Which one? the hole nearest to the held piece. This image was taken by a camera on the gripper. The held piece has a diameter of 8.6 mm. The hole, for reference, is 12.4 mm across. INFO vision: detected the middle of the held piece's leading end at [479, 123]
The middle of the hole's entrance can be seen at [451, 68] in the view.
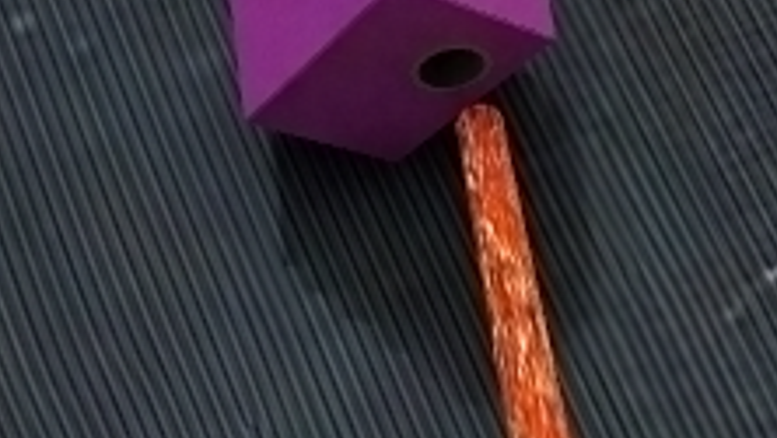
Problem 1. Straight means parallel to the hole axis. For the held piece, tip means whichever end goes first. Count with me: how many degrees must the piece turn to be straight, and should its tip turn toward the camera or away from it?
28 degrees, toward the camera.
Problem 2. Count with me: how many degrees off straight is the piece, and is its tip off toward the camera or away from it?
28 degrees, away from the camera.
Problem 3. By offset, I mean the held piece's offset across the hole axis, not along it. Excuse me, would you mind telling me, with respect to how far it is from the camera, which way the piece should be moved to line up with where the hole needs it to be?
Nearer the camera
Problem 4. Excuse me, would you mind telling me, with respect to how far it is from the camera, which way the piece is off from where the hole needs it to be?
Too far from the camera
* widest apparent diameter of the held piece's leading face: 47 px
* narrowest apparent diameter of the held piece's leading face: 40 px
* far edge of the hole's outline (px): [454, 86]
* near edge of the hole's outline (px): [448, 49]
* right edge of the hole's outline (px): [484, 62]
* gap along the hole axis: 8.9 mm
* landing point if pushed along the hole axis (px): [472, 80]
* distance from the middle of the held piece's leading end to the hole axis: 6.4 mm
